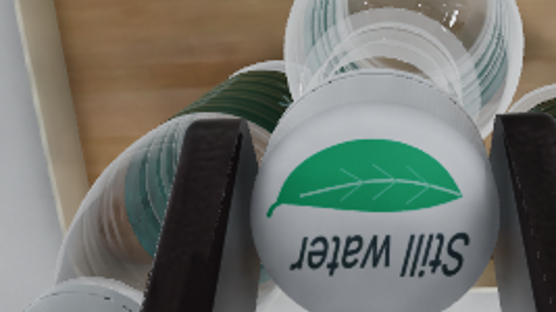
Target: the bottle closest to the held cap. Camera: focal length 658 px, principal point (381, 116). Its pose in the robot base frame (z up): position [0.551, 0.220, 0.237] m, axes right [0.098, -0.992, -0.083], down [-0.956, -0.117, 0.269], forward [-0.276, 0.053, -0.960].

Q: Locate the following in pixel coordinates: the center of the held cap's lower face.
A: (376, 176)

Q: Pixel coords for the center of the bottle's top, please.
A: (379, 127)

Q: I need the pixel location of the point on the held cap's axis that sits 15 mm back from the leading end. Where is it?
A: (374, 221)

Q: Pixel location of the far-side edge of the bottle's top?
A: (359, 202)

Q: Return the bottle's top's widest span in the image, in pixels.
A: 168 px

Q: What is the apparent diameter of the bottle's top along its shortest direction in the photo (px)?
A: 159 px

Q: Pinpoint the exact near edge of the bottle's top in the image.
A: (401, 46)

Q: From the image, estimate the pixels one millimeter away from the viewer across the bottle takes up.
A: 6.3

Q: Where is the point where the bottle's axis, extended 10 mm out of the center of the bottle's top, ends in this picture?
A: (373, 147)

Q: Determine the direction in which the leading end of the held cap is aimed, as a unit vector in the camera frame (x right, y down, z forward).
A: [0.01, -0.29, 0.96]

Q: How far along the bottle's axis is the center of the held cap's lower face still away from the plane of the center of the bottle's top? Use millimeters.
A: 5.2 mm

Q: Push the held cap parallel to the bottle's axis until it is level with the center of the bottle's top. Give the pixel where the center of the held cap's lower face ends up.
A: (379, 164)

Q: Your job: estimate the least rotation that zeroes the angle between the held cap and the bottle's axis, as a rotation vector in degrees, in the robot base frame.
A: [-5, 1, 0]

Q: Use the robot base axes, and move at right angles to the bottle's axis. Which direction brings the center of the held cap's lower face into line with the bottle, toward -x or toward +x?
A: +x

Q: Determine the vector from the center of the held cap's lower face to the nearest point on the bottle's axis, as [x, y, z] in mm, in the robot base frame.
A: [5.9, 0.5, 0.0]

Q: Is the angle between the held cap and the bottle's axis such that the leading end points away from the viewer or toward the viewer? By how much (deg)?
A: toward, 0.1°

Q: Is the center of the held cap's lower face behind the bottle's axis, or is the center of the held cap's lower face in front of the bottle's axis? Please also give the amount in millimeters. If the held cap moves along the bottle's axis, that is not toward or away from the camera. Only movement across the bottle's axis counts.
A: behind, 5.8 mm

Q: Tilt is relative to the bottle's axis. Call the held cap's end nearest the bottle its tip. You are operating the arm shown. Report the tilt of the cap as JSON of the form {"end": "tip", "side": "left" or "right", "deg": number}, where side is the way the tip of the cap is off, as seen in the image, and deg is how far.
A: {"end": "tip", "side": "left", "deg": 4.6}

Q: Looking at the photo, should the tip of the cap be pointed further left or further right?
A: It should be pointed further right.

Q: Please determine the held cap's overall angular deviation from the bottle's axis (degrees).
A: 4.6°
